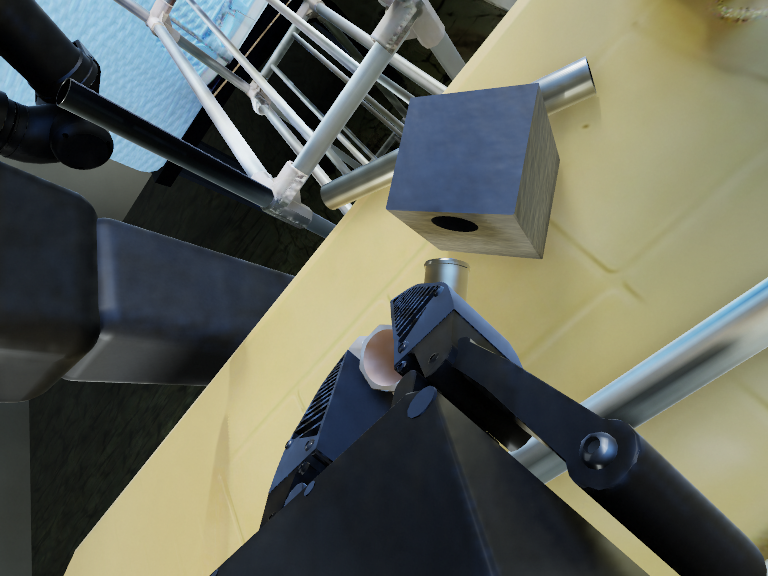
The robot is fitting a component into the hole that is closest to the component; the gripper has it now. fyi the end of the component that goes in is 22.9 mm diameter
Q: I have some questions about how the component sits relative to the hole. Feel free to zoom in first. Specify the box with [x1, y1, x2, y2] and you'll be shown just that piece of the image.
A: [390, 190, 500, 300]
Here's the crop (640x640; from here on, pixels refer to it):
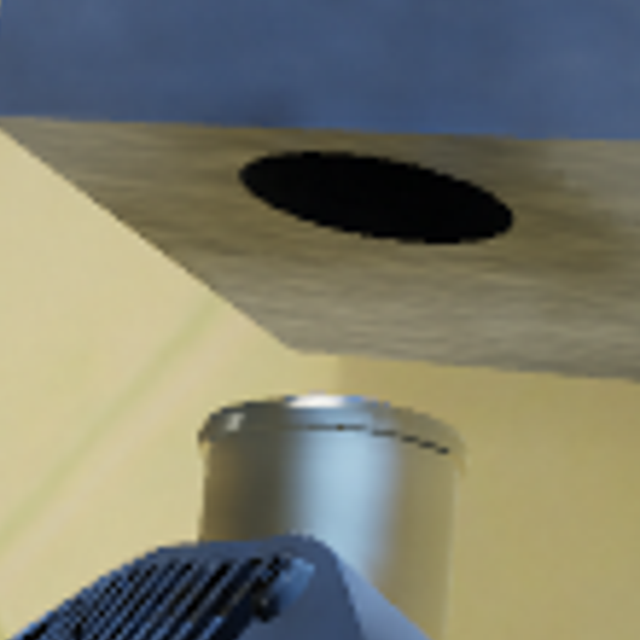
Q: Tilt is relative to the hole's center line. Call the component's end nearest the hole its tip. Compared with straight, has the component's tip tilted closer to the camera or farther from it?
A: Farther from the camera.
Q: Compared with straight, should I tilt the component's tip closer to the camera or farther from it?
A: Closer to the camera.
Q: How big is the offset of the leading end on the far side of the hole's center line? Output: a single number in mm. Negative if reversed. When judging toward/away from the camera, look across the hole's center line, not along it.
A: -0.7
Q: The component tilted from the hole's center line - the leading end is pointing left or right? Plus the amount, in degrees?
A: 6° left
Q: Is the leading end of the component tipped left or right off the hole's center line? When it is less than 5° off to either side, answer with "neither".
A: Left
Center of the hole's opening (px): (375, 200)
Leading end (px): (336, 406)
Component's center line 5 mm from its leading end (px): (331, 463)
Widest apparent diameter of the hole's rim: 277 px
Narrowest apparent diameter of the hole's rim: 80 px
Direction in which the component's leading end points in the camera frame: [0.11, -0.97, 0.21]
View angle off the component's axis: 73°
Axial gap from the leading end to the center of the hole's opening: 18.6 mm
